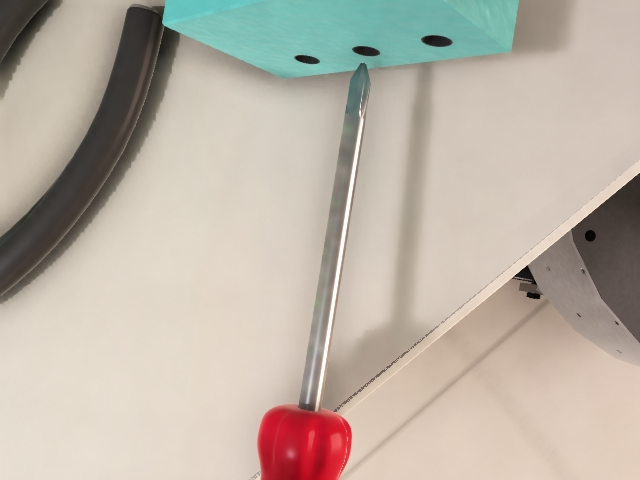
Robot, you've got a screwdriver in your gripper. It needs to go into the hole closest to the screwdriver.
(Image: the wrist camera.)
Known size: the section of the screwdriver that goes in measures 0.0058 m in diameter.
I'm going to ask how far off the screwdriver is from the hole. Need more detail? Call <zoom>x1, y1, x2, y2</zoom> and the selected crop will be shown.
<zoom>300, 20, 490, 210</zoom>
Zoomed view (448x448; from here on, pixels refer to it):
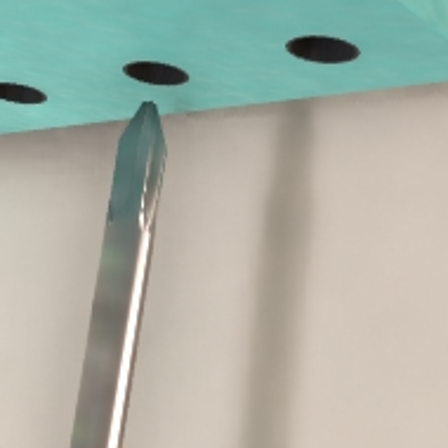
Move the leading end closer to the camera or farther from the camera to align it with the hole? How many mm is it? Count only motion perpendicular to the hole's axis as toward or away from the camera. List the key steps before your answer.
Leading end at [149, 103], hole at [155, 73]
Gap along the axis ≈ 2.8 mm
Pushed straight in, it lands at [153, 79]
Its miss has a component of 5.6 px farther from the camera
Scale that way ≈ 2.95 px/mm
Offset = 5.6 / 2.95 = 1.9 mm
=> closer, 1.9 mm
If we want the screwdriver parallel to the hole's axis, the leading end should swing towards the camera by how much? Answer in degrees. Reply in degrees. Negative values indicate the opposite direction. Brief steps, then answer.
Leading end at [149, 103]
30 mm back along its center line: [109, 356]
If it were straight, that would be at [109, 361]
The difference has a component of 3.5 px closer to the camera
At about 1.25 px/mm, that's 3.5 / 1.25 = 2.8 mm
Its tail end leans asin(2.8 / 30) = 5° that way, so its leading end points farther from the camera
=> 5
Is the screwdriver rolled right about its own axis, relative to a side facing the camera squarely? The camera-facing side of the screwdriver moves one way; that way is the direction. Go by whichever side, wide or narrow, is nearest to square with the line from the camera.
no
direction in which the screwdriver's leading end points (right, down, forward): [0.16, -0.98, 0.12]
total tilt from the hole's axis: 5°
